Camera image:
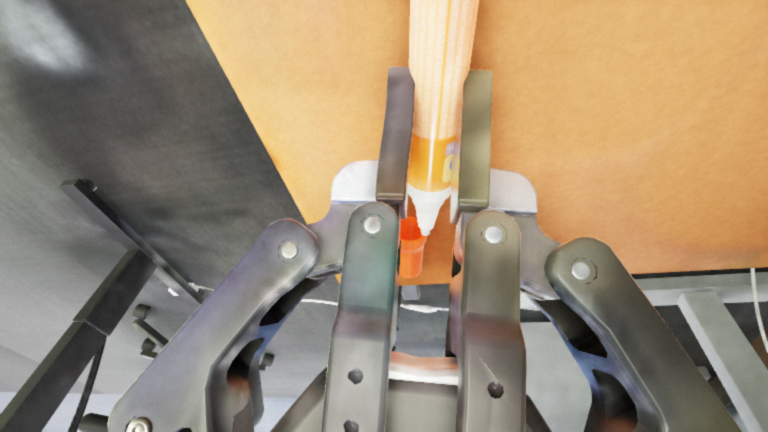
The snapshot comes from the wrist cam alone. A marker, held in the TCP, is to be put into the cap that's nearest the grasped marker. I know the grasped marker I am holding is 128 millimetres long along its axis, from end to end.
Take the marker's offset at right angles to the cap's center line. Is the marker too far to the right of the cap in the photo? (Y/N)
Y
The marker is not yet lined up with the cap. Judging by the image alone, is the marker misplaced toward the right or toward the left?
Toward the right
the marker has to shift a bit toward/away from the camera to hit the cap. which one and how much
away, 6 mm
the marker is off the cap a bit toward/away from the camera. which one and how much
toward, 6 mm
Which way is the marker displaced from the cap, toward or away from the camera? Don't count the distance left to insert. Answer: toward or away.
toward
